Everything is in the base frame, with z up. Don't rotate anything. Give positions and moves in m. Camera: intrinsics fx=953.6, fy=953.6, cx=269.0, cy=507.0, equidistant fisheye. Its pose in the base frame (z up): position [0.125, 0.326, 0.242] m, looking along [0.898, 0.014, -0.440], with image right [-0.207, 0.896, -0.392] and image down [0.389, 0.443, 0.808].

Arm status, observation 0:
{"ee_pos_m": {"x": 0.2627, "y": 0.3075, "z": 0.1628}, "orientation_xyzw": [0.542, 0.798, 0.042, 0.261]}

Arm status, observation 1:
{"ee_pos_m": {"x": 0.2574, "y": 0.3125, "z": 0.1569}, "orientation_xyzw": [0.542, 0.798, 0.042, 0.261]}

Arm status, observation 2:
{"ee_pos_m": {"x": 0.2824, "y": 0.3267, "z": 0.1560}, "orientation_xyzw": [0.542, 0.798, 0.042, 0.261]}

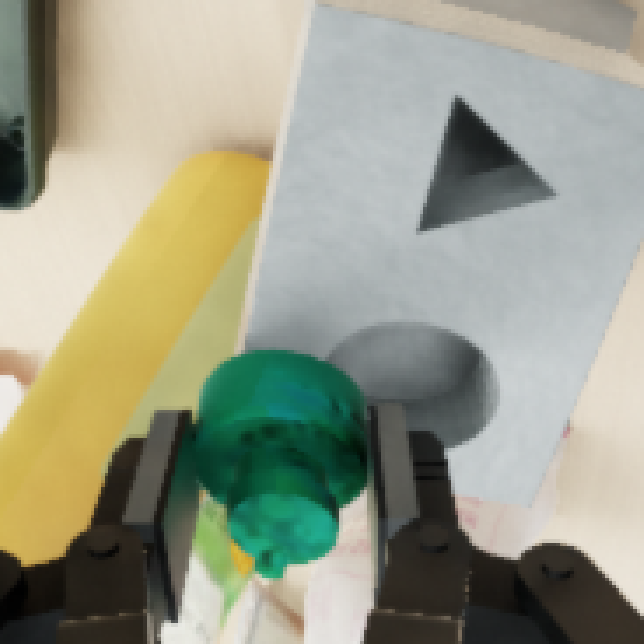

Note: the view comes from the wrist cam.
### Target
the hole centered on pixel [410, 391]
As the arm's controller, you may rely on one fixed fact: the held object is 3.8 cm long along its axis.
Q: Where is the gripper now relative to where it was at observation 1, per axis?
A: {"x": 0.0250, "y": 0.0142, "z": -0.0009}
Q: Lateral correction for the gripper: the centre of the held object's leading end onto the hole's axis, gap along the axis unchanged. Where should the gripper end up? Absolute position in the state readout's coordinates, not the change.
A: {"x": 0.2769, "y": 0.3514, "z": 0.1462}
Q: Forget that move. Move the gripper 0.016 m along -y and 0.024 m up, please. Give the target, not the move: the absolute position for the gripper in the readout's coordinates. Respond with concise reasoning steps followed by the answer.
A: Now at {"x": 0.2824, "y": 0.3267, "z": 0.1560}
Move by {"x": 0.0000, "y": -0.0160, "z": 0.0240}
x: 0.2824 + 0.0000 = 0.2824
y: 0.3267 - 0.0160 = 0.3107
z: 0.1560 + 0.0240 = 0.1800
Answer: {"x": 0.2824, "y": 0.3107, "z": 0.1800}
